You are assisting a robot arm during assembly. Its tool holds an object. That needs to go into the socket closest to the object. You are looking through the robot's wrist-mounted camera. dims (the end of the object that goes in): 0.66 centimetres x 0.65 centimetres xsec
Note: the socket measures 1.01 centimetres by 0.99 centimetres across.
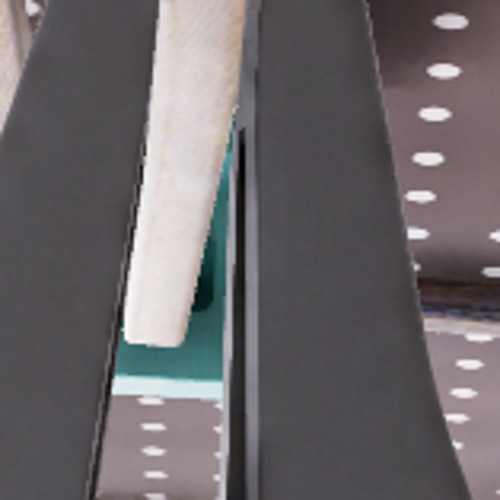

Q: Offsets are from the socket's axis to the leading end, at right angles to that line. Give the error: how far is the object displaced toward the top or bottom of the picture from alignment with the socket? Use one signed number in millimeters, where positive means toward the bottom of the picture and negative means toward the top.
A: +5.6 mm

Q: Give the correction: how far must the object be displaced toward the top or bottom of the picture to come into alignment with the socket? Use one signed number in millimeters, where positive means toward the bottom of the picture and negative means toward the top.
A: -5.6 mm

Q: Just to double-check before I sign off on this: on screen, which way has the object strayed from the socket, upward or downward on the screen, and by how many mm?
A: Downward, 5.6 mm

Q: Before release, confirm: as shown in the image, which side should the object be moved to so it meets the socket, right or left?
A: Right

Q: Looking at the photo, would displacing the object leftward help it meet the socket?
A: No

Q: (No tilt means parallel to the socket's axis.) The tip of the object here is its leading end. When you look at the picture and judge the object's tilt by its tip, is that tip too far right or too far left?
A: The tip is too far left.

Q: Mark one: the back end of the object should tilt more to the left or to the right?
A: left

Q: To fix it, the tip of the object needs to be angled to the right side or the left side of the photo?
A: It needs to be angled to the right side.

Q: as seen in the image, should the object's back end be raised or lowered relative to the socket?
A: it should be lowered.

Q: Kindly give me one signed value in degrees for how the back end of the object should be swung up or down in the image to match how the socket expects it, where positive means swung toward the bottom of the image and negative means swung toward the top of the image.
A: +5°

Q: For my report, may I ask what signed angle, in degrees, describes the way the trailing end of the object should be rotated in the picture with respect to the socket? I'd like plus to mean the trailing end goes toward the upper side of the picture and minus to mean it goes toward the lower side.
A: -5°
